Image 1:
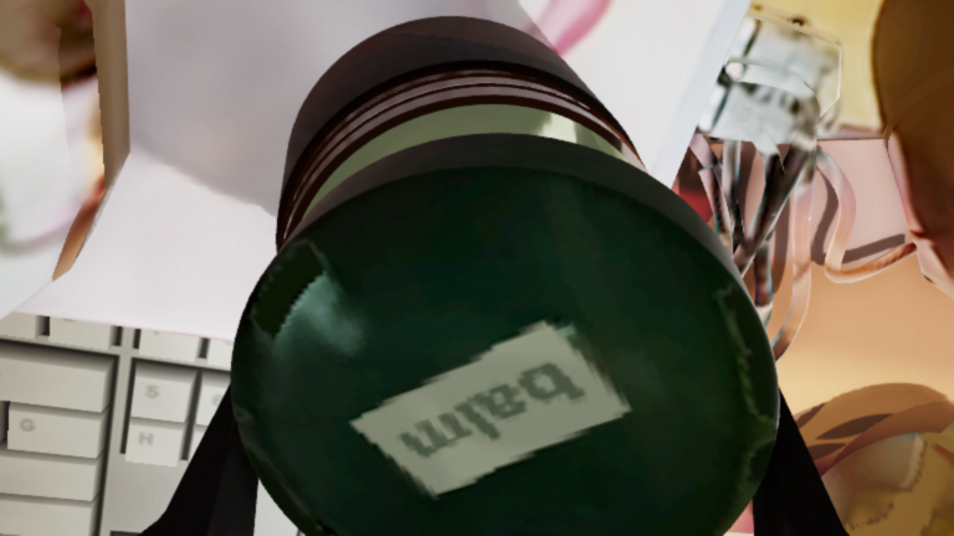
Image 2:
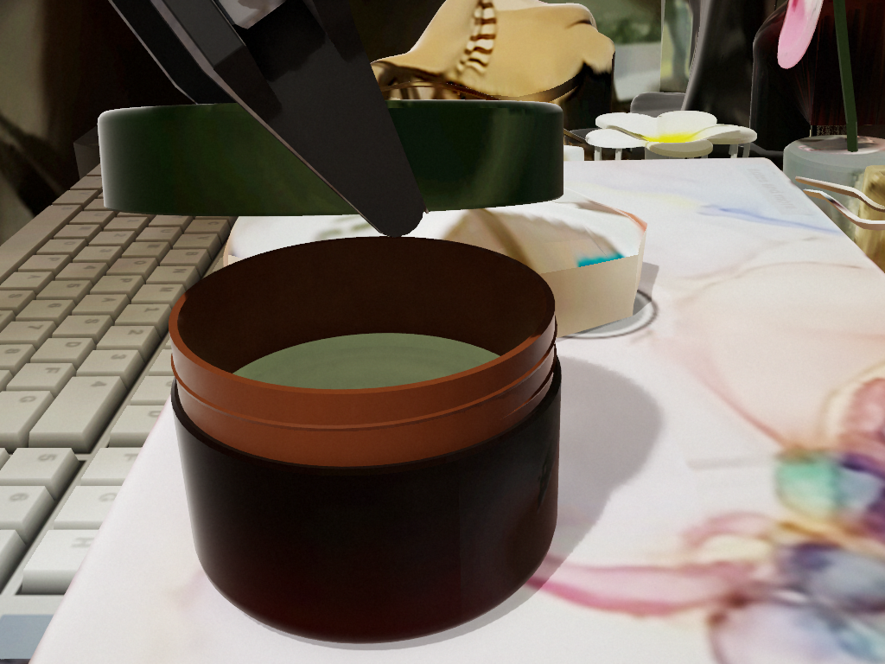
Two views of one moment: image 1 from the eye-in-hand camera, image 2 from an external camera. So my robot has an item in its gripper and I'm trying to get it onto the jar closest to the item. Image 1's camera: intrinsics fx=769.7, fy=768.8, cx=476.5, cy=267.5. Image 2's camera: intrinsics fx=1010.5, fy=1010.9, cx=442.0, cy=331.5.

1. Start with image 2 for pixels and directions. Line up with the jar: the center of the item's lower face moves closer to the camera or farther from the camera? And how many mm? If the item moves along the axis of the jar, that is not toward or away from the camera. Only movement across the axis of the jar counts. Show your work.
Image 2: leading end at [338, 199], jar at [363, 301]
Image 1: leading end at [502, 369], jar at [480, 284]
Let g be the gap along the axis, d the offset away from image 2's camera, and s the offset to the right in image 2
s ≈ -3.3 mm
In image 2 it looks 18.8 mm out along the axis: 0.92 g + 0.4 d = 18.8
In image 1 it looks -0.5 mm across the axis (right is positive): -0.91 d + 0.4 s = -0.5
Solving: g = 20.8 mm, d = -0.9 mm
So: 0.9 mm farther

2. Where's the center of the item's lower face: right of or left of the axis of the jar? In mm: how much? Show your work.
Leading end at [338, 199], jar at [363, 301]
Gap along the axis ≈ 20.9 mm
Pushed straight on, it lands at [346, 304]
Its miss has a component of 17.6 px left
Scale that way ≈ 5.26 px/mm
Offset = 17.6 / 5.26 = 3.3 mm
So: 3.3 mm left

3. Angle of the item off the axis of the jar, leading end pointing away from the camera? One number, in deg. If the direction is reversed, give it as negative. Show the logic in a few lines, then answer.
If it were straight, the item would be seen about 72° from end-on
It's seen about 87° from end-on
Its rear end leans 87 - 72 = 15° farther from the camera, so its leading end points closer to the camera
So: -15

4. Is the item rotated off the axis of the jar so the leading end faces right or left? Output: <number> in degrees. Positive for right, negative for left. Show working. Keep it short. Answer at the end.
Leading end at [338, 199]
10 mm back along its center line: [336, 143]
If it were straight, that would be at [334, 145]
The difference has a component of 1.7 px right
At about 5.63 px/mm, that's 1.7 / 5.63 = 0.3 mm
Its rear end leans asin(0.3 / 10) = 2° that way, so its leading end points left
So: -2
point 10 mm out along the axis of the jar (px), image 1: [489, 315]
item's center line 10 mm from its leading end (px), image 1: [498, 406]
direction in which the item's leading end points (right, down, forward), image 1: [0.09, -0.45, 0.89]
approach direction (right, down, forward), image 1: [-0.15, -0.51, 0.84]
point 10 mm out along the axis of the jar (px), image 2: [360, 252]
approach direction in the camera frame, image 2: [0.02, 0.90, 0.43]
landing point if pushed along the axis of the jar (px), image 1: [482, 300]

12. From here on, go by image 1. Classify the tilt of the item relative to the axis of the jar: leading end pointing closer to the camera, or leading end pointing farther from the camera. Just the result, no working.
farther

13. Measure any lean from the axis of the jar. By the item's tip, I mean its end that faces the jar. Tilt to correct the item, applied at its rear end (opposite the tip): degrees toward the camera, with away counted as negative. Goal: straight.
-8°
